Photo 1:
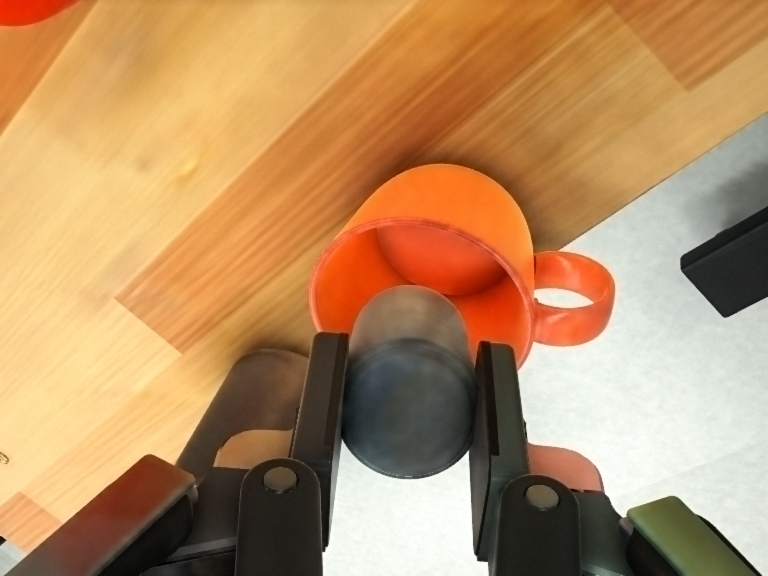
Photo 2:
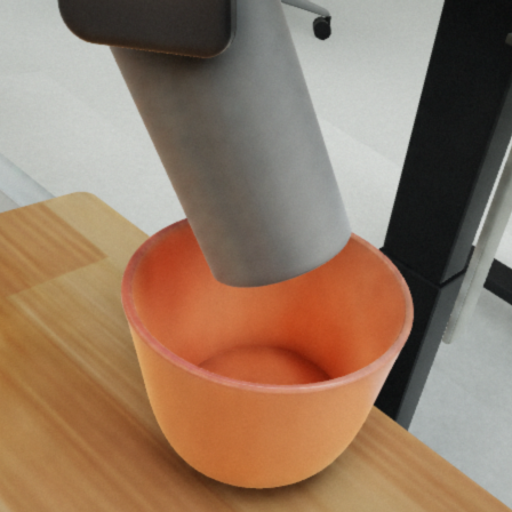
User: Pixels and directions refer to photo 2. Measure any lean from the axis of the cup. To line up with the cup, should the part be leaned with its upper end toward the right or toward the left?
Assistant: Its upper end should be leaned toward the right.

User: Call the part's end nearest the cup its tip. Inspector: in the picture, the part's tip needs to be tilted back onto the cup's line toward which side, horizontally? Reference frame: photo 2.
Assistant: Left

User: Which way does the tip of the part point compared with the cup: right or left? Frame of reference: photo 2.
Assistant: Right

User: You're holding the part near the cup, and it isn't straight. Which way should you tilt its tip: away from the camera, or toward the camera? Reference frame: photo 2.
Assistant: away

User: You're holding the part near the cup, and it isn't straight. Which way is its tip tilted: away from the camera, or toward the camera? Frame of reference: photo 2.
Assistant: toward

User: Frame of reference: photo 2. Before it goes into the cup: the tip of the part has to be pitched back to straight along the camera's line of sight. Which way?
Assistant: Away from the lens
